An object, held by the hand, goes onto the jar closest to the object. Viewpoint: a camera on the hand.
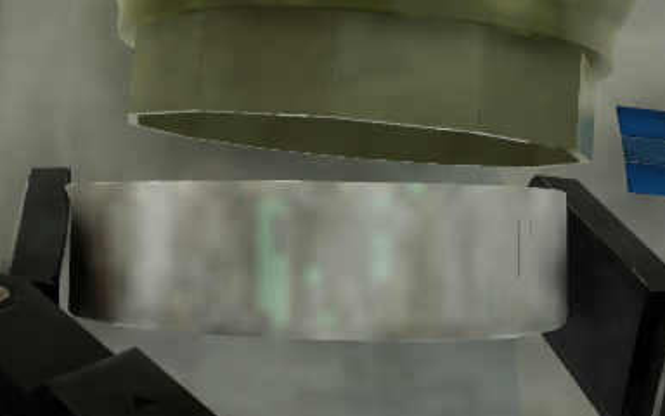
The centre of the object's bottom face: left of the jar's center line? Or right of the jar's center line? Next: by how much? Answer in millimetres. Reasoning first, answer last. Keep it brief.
Leading end at [304, 189], jar at [346, 144]
Gap along the axis ≈ 7.3 mm
Pushed straight on, it lands at [308, 142]
Its miss has a component of 37.5 px left
Scale that way ≈ 6.6 px/mm
Offset = 37.5 / 6.6 = 5.7 mm
=> Left, 5.7 mm
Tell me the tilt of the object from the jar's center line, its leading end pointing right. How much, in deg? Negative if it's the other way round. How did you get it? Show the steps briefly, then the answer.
Leading end at [304, 189]
10 mm back along its center line: [304, 254]
If it were straight, that would be at [298, 254]
The difference has a component of 5.8 px right
At about 6.56 px/mm, that's 5.8 / 6.56 = 0.9 mm
Its rear end leans asin(0.9 / 10) = 5° that way, so its leading end points left
=> -5
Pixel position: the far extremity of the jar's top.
[341, 157]
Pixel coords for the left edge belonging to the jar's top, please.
[126, 123]
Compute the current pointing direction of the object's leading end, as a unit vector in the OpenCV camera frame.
[0.02, -0.99, 0.12]
